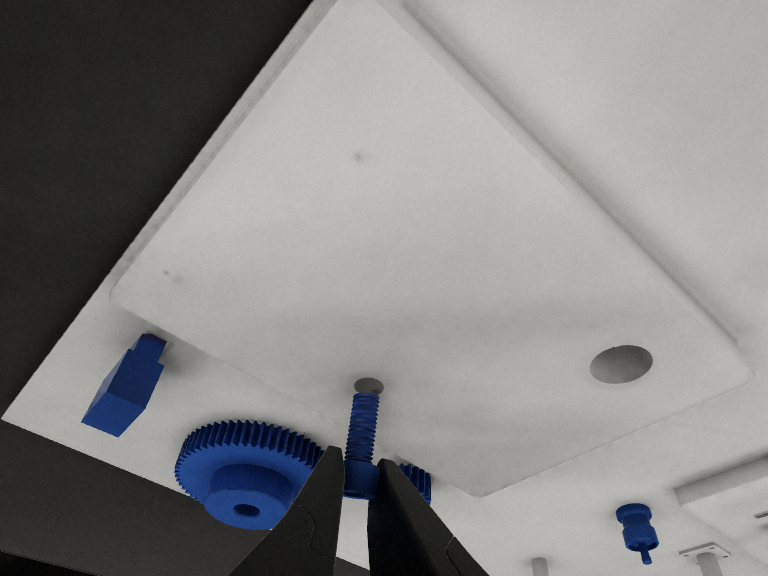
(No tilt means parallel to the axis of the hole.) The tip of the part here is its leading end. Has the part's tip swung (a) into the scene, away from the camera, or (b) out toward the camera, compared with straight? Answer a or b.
b

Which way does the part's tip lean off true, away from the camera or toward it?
Toward

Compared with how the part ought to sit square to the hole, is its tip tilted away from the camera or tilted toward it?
Toward it

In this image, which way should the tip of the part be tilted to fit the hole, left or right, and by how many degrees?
Left, 2.2 degrees

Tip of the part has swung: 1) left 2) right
2
